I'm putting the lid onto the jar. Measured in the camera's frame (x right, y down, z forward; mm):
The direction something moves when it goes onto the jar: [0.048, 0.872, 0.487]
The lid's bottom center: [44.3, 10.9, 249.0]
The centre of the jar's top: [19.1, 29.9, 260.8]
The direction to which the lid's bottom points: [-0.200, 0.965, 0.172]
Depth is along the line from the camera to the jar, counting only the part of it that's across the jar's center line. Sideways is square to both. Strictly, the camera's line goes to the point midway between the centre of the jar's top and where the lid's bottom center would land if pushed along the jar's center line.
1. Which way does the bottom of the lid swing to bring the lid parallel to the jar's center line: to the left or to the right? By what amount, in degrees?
12° right
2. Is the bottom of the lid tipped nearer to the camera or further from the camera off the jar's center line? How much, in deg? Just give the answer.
21° nearer
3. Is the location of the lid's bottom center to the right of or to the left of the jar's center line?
right
